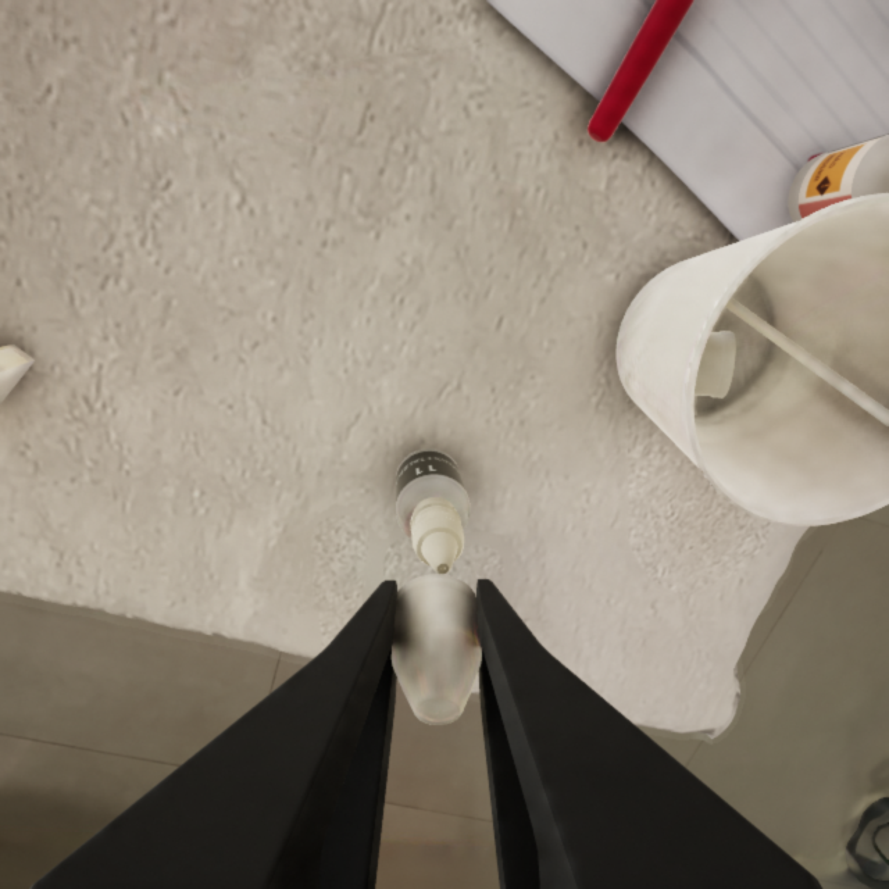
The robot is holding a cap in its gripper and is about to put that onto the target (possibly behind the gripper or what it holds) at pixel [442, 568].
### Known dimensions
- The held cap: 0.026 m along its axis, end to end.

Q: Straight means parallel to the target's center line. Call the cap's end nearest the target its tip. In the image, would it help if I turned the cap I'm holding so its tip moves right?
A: No
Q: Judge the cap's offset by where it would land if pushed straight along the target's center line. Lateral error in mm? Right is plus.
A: -3 mm
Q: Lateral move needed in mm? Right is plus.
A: 3 mm
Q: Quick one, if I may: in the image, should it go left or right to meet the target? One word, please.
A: right
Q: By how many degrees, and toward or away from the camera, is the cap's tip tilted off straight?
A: 10 degrees, toward the camera.
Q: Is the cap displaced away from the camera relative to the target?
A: Yes
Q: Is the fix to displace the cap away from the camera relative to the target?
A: No
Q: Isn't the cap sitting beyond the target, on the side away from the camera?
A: Yes
